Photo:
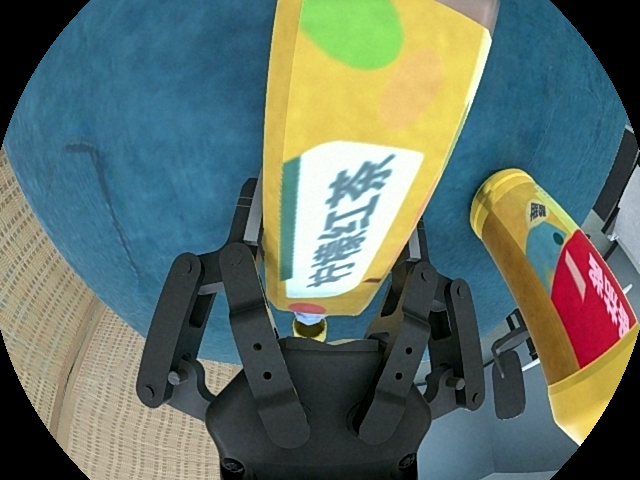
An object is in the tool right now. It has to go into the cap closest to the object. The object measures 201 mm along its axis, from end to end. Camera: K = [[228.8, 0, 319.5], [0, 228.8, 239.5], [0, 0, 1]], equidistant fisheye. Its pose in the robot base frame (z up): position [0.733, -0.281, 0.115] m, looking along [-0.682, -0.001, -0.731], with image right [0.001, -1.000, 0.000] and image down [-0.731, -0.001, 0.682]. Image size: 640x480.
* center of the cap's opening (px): (309, 324)
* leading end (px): (308, 311)
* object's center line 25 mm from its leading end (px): (312, 295)
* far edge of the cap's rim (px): (308, 311)
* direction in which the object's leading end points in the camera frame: [-0.15, 0.70, 0.70]
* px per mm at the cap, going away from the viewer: 1.0
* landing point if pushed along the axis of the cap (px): (309, 323)

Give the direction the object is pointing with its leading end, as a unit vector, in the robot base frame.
[-0.99, 0.15, -0.04]

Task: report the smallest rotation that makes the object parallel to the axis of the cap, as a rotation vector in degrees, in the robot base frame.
[0, 2, 9]

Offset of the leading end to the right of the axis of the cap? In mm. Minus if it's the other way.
0.3

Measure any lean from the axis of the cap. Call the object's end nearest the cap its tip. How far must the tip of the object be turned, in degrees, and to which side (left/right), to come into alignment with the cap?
8 degrees, right

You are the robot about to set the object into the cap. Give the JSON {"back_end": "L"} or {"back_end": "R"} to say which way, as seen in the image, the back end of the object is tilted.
{"back_end": "R"}

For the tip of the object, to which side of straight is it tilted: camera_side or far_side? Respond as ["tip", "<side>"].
["tip", "far_side"]

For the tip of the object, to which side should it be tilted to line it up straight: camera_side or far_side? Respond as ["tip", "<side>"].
["tip", "camera_side"]

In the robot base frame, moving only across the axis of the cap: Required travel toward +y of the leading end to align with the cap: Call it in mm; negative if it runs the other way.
0.3
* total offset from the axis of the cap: 0.7 mm
